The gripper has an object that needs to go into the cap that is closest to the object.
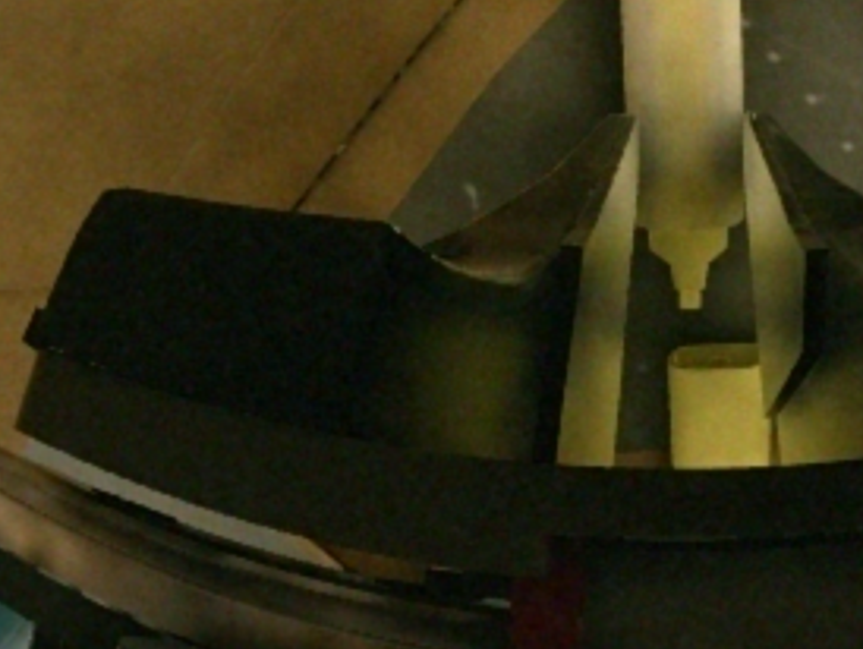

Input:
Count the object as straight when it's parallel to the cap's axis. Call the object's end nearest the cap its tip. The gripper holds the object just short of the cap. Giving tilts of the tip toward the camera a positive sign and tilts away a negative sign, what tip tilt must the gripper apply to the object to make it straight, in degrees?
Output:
+11°

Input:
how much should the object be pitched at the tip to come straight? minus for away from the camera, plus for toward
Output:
+11°

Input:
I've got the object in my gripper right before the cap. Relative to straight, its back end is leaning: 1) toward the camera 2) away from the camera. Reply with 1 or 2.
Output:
1

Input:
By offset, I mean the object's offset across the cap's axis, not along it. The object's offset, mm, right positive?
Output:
-6.3 mm

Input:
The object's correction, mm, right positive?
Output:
6.3 mm

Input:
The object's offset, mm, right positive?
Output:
-6.3 mm

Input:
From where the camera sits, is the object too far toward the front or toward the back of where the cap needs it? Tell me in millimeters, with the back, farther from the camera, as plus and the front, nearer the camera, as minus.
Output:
-6.5 mm

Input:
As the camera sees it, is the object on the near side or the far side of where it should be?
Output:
the near side
